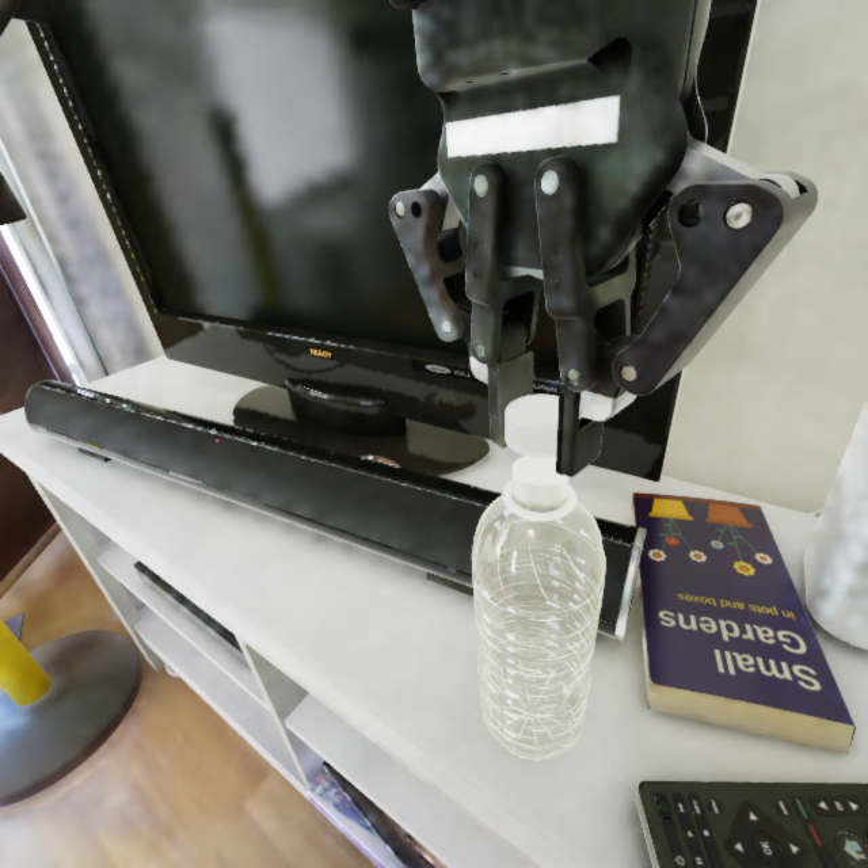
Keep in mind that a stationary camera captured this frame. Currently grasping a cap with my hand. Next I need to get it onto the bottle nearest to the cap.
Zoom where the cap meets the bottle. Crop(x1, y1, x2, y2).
crop(490, 390, 630, 530)
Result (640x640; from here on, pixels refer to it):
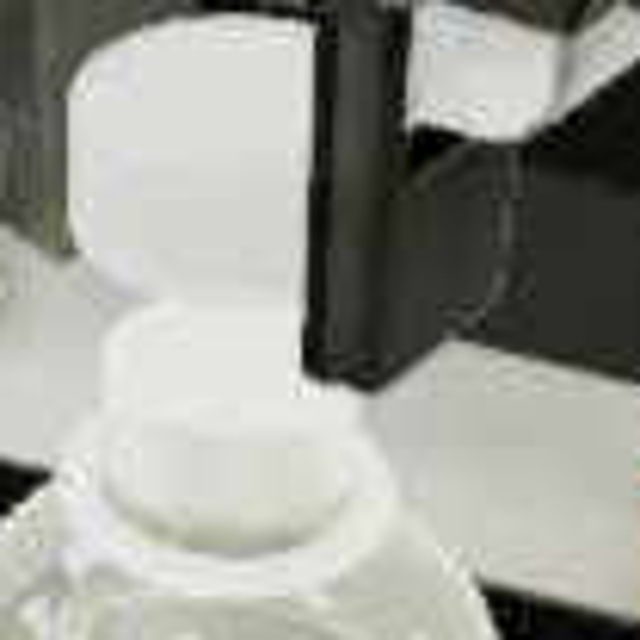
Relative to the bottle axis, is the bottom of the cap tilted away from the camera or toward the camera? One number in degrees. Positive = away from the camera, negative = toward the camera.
0
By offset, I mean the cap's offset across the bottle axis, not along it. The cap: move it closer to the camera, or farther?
Farther
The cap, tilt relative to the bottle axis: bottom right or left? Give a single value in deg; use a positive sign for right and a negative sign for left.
0
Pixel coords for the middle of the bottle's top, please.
[229, 359]
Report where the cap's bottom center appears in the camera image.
[233, 219]
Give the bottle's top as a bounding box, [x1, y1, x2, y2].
[101, 288, 361, 437]
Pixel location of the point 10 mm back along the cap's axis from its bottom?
[235, 121]
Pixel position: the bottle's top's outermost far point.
[231, 287]
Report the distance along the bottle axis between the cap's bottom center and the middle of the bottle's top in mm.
17 mm
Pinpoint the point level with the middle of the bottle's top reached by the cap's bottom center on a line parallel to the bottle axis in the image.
[227, 372]
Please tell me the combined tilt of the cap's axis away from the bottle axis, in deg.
1°
